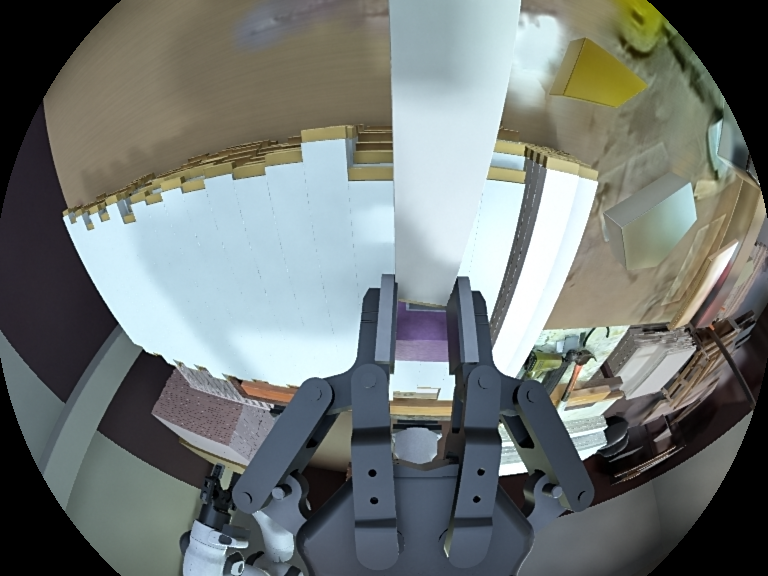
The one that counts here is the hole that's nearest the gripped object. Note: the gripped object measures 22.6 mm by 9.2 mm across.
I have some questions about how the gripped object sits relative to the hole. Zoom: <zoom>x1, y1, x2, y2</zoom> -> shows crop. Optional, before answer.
<zoom>290, 160, 540, 410</zoom>
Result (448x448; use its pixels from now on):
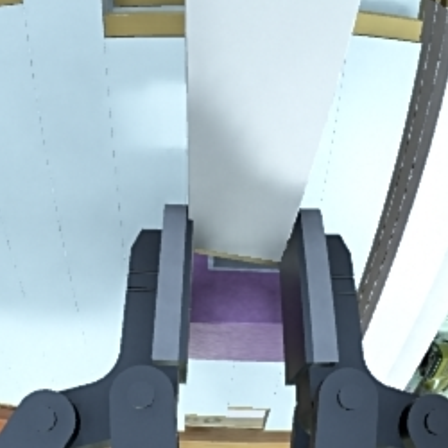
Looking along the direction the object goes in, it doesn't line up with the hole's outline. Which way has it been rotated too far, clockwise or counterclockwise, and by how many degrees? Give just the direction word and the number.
clockwise 8
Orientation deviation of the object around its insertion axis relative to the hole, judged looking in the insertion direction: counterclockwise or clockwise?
clockwise
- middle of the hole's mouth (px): [256, 250]
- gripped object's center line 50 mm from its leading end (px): [256, 110]
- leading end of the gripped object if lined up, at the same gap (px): [265, 211]
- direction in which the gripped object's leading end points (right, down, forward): [0.04, 0.52, 0.85]
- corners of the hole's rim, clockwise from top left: [214, 230], [296, 233], [299, 270], [213, 267]
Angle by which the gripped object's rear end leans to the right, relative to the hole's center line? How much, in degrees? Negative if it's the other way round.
0
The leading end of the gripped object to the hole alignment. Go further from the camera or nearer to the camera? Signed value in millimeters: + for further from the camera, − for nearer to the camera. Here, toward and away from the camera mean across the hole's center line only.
13.9
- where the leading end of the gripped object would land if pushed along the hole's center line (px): [229, 286]
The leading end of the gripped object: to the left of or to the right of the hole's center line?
left
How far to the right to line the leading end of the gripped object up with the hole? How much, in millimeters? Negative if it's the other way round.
5.8
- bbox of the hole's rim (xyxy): [213, 230, 299, 270]
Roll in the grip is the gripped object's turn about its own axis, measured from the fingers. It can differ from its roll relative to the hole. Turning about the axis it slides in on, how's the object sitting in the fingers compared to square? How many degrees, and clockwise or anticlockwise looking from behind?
9 degrees clockwise
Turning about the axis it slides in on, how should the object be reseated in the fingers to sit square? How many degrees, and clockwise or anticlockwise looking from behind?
9 degrees anticlockwise
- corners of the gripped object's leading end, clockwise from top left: [193, 236], [279, 250], [277, 266], [189, 252]
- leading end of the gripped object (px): [235, 251]
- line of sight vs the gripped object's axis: 29°
